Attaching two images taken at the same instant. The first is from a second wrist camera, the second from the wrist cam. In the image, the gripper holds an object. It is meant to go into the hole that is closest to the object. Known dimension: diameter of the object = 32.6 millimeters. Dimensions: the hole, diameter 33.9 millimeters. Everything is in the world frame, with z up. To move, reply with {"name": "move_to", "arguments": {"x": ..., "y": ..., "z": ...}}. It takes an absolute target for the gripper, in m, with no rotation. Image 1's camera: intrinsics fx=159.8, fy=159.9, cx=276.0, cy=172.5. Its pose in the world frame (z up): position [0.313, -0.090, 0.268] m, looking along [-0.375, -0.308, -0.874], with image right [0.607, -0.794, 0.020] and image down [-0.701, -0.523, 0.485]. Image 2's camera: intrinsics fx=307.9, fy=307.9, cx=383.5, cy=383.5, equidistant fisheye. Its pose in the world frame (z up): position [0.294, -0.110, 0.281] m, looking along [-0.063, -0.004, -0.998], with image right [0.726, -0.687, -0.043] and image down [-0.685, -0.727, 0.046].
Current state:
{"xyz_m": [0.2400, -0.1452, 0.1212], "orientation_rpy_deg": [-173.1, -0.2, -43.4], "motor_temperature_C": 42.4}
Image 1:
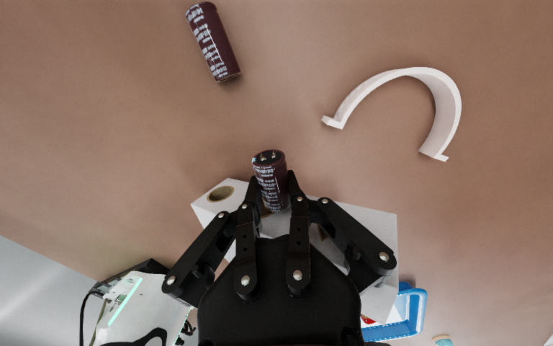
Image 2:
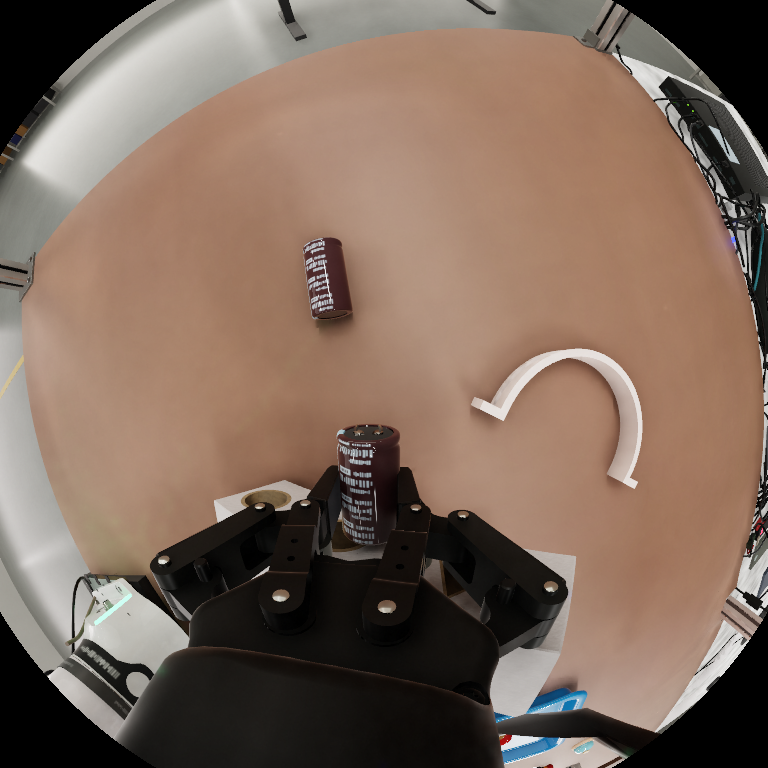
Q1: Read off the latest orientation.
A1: [-173.1, -0.2, -43.4]

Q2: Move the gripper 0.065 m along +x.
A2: {"name": "move_to", "arguments": {"x": 0.3050, "y": -0.1452, "z": 0.1212}}
